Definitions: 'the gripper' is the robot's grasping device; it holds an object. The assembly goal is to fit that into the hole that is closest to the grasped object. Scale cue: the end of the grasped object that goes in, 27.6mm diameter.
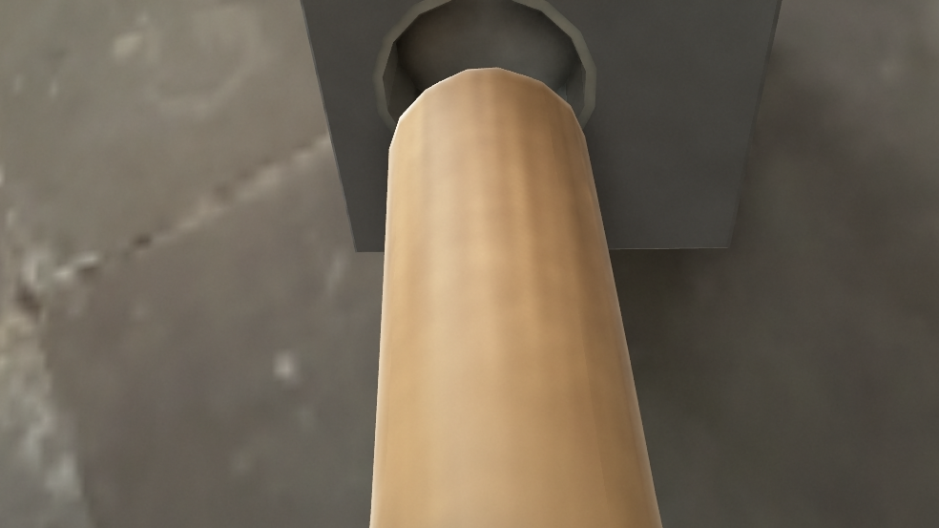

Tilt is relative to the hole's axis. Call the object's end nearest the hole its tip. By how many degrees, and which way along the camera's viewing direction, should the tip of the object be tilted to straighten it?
4.6° toward the camera

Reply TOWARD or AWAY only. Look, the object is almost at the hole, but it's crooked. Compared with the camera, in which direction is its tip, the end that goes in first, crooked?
AWAY

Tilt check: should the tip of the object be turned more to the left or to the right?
right

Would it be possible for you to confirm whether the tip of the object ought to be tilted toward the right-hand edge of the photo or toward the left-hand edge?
It ought to be tilted toward the right-hand edge.
